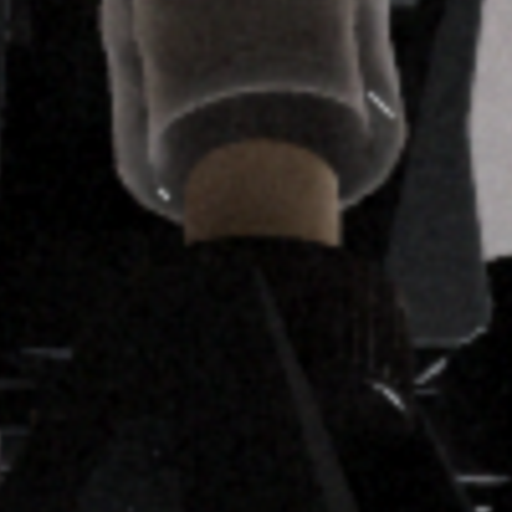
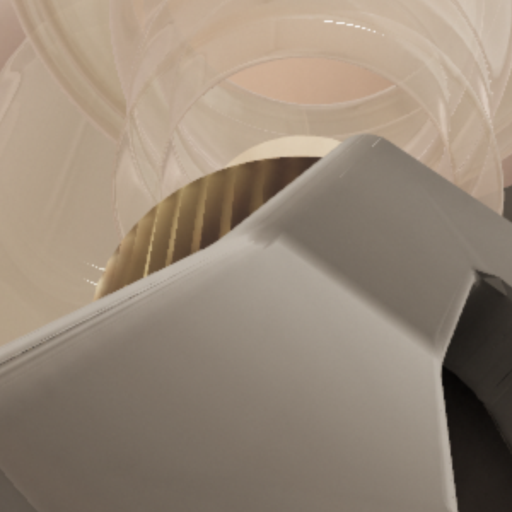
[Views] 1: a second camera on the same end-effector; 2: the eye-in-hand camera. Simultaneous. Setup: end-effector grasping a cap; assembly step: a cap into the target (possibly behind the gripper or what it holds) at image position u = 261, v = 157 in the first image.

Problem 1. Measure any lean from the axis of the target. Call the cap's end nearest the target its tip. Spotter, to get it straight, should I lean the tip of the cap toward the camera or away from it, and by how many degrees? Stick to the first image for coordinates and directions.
Toward the camera, 2°

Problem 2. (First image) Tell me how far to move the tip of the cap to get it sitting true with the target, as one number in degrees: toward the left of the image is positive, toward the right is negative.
6°

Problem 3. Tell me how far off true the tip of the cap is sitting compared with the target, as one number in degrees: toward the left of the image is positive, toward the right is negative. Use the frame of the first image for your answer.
-6°
